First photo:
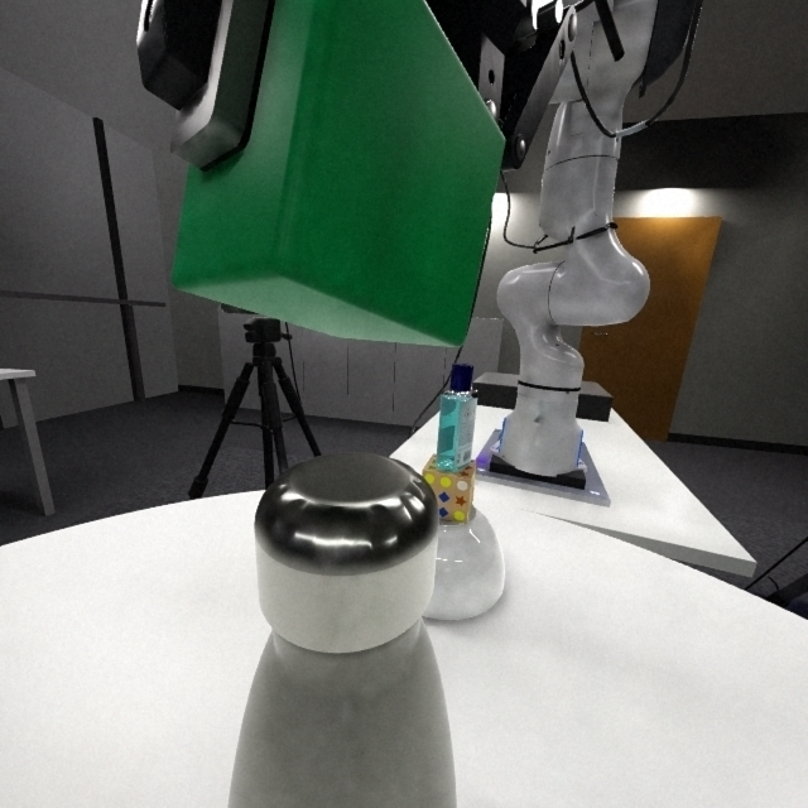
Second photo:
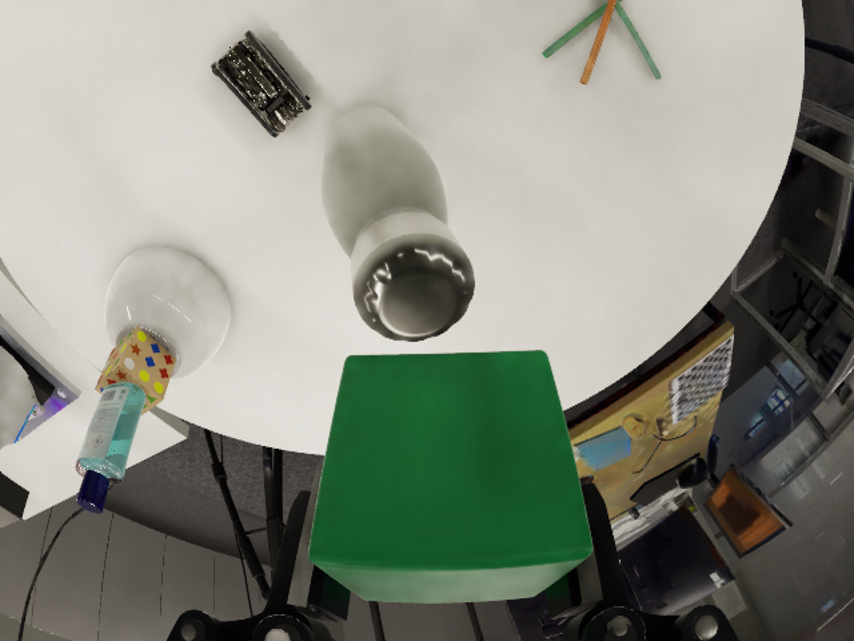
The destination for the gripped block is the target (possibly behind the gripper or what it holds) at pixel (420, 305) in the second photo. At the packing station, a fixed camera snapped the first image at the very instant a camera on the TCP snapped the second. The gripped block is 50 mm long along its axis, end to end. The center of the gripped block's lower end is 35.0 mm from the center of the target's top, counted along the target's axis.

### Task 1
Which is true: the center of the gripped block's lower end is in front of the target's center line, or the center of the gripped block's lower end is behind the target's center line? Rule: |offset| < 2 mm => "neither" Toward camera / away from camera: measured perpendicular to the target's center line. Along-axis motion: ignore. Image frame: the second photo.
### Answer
behind
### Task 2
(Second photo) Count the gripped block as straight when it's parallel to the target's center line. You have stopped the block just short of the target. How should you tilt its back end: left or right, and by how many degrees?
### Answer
Right, 13°
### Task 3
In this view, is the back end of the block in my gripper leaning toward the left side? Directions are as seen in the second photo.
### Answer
Yes
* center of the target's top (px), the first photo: [351, 473]
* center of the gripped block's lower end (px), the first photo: [322, 319]
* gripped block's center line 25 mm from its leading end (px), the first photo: [341, 211]
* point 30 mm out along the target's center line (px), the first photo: [353, 345]
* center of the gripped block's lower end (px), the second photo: [446, 411]
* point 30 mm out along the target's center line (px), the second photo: [442, 371]
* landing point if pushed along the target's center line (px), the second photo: [421, 331]
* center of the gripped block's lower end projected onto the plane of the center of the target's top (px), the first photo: [323, 458]
